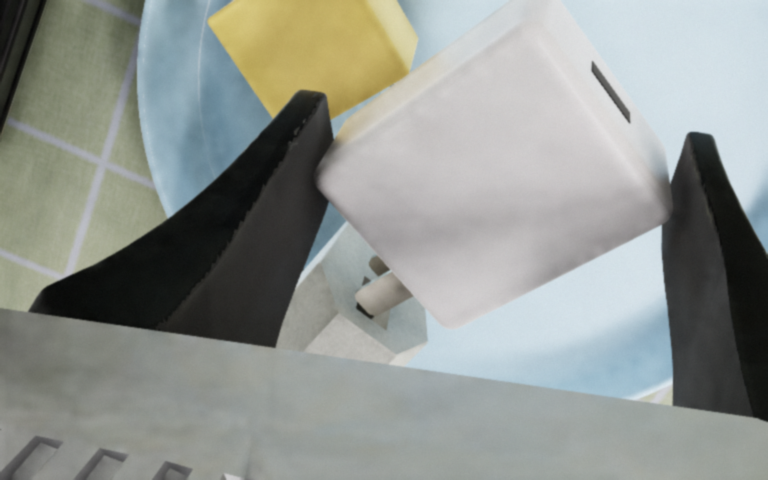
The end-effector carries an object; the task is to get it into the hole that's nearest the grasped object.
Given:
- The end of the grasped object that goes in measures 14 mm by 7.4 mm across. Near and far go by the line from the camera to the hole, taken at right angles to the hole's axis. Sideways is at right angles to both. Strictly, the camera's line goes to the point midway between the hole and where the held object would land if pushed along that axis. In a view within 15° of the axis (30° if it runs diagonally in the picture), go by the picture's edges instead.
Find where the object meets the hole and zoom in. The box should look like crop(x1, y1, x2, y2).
crop(260, 70, 600, 410)
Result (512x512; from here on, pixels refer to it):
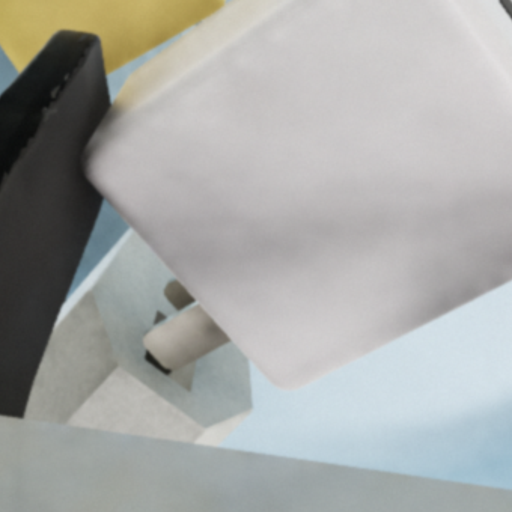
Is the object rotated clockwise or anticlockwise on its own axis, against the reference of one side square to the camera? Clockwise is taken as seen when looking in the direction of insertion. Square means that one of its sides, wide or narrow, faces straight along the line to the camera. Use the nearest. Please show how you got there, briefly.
Across its leading end, its midline runs from (149, 311) to (180, 345)
Square to the camera, that would run from (152, 307) to (177, 349)
So it's rolled about 23° anticlockwise
Answer: Anticlockwise
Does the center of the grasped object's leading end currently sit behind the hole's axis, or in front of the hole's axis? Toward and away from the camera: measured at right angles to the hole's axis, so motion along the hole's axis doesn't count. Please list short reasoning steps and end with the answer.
Leading end at (165, 328), hole at (173, 349)
Gap along the axis ≈ 4.0 mm
Pushed straight in, it lands at (148, 346)
Its miss has a component of 14.2 px toward the viewer
Scale that way ≈ 3.09 px/mm
Offset = 14.2 / 3.09 = 4.6 mm
Answer: In front
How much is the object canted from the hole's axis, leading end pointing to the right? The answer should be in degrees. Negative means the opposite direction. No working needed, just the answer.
-14
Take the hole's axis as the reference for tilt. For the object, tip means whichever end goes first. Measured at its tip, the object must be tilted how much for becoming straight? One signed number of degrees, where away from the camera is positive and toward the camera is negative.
-6°
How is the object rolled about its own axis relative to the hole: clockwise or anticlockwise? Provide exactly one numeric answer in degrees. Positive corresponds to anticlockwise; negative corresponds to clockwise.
0
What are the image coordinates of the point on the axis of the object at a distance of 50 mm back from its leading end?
(452, 162)
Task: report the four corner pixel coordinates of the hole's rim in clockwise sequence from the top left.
(157, 309), (200, 341), (190, 392), (144, 359)
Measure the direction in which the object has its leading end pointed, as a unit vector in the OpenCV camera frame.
[-0.74, 0.45, 0.50]
